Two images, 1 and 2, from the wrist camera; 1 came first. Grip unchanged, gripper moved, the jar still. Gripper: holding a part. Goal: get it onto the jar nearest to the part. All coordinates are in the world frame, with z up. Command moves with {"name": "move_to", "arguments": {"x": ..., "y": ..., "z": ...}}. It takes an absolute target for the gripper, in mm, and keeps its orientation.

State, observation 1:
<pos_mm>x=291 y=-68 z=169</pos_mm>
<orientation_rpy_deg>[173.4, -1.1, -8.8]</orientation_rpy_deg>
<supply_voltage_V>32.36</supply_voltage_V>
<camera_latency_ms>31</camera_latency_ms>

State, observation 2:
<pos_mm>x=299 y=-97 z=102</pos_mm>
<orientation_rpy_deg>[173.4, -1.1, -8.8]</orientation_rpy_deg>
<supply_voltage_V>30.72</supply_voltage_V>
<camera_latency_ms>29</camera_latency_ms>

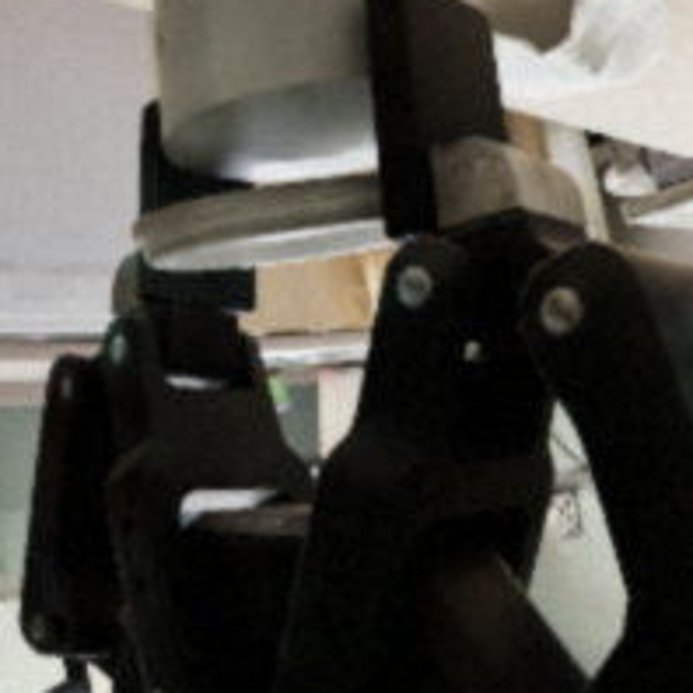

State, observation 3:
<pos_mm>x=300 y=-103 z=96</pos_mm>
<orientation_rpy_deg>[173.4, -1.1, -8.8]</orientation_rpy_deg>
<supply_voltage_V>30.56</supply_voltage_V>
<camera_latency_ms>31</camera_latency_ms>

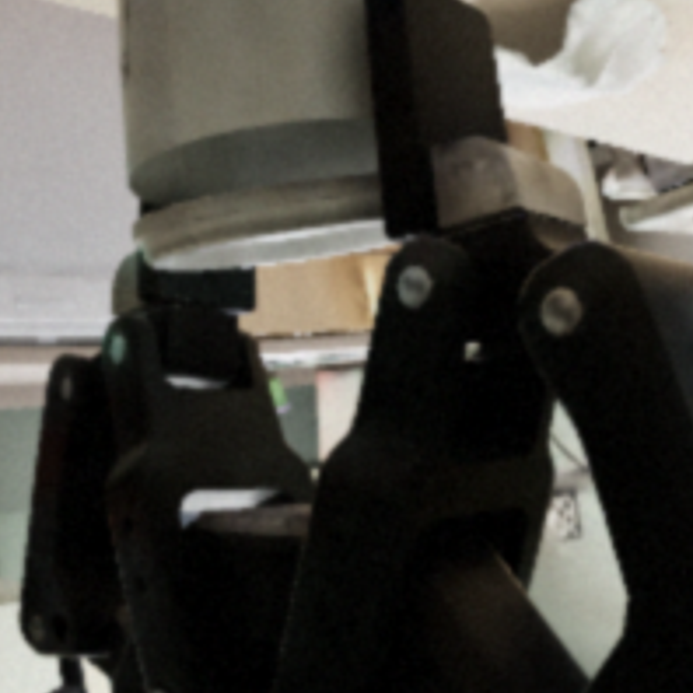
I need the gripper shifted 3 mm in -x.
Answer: {"name": "move_to", "arguments": {"x": 297, "y": -103, "z": 96}}
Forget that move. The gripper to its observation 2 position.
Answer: {"name": "move_to", "arguments": {"x": 299, "y": -97, "z": 102}}
